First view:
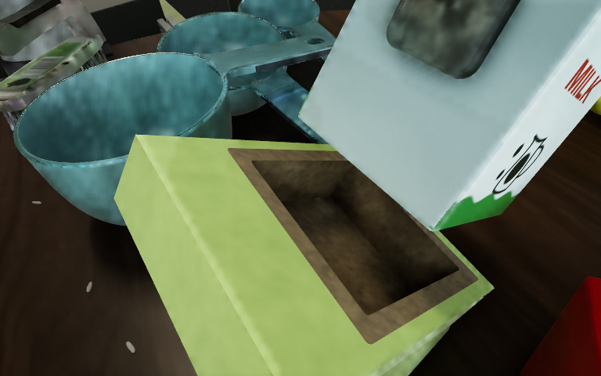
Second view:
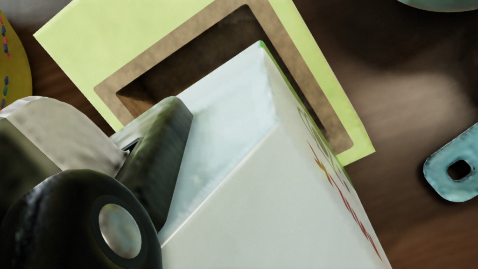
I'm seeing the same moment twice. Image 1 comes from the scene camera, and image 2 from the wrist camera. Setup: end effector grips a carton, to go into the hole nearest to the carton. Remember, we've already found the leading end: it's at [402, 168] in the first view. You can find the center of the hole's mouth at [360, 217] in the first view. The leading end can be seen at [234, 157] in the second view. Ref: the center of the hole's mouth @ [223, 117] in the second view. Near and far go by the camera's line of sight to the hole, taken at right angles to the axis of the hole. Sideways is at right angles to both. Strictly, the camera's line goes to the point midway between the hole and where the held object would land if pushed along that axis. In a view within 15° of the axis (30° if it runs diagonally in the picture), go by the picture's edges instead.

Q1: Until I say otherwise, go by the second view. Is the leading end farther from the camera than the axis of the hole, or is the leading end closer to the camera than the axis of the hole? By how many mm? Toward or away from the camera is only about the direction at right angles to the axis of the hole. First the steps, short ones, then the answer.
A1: The second view: leading end at [234, 157], hole at [223, 117]
The first view: leading end at [402, 168], hole at [360, 217]
Let g be the gap along the axis, d the offset away from the second view's camera, and s the offset to the right in the second view
s ≈ 7.0 mm
In the second view it looks 9.8 mm out along the axis: 0.43 g + 0.9 d - 0.06 s = 9.8
In the first view it looks 19.3 mm out along the axis: 0.88 g + 0.14 d + 0.45 s = 19.3
Solving: g = 17.9 mm, d = 2.8 mm
So: farther, 2.8 mm
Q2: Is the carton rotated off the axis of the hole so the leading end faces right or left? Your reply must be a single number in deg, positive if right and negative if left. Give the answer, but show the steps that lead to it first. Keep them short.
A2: Leading end at [234, 157]
30 mm back along its center line: [231, 221]
If it were straight, that would be at [218, 224]
The difference has a component of 11.9 px right
At about 4.48 px/mm, that's 11.9 / 4.48 = 2.7 mm
Its rear end leans asin(2.7 / 30) = 5° that way, so its leading end points left
So: -5
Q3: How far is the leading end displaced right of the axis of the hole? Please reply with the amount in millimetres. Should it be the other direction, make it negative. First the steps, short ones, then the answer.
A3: Leading end at [234, 157], hole at [223, 117]
Gap along the axis ≈ 17.8 mm
Pushed straight in, it lands at [241, 131]
Its miss has a component of 20.7 px right
Scale that way ≈ 2.94 px/mm
Offset = 20.7 / 2.94 = 7.0 mm
So: 7.0
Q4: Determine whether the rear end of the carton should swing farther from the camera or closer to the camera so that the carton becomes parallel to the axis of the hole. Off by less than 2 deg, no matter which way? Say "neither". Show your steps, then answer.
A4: Leading end at [234, 157]
30 mm back along its center line: [231, 221]
If it were straight, that would be at [218, 224]
The difference has a component of 6.3 px closer to the camera
At about 3.48 px/mm, that's 6.3 / 3.48 = 1.8 mm
Its rear end leans asin(1.8 / 30) = 3° that way, so its leading end points farther from the camera
So: farther
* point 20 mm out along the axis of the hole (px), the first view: [399, 168]
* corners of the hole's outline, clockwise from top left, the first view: [249, 160], [356, 160], [460, 269], [367, 316]
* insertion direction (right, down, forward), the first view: [-0.48, 0.73, 0.49]
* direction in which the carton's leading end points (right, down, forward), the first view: [-0.43, 0.80, 0.42]
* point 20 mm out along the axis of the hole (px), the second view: [213, 145]
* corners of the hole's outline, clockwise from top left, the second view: [114, 93], [246, 1], [333, 142], [206, 205]
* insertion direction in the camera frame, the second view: [0.11, -0.45, 0.89]
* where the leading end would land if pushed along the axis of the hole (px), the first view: [368, 210]
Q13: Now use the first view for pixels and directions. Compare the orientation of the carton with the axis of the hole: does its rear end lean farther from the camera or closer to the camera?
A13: farther
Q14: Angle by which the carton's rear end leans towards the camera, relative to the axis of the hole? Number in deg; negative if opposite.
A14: -4
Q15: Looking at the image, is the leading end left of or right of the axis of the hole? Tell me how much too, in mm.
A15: right, 0.6 mm
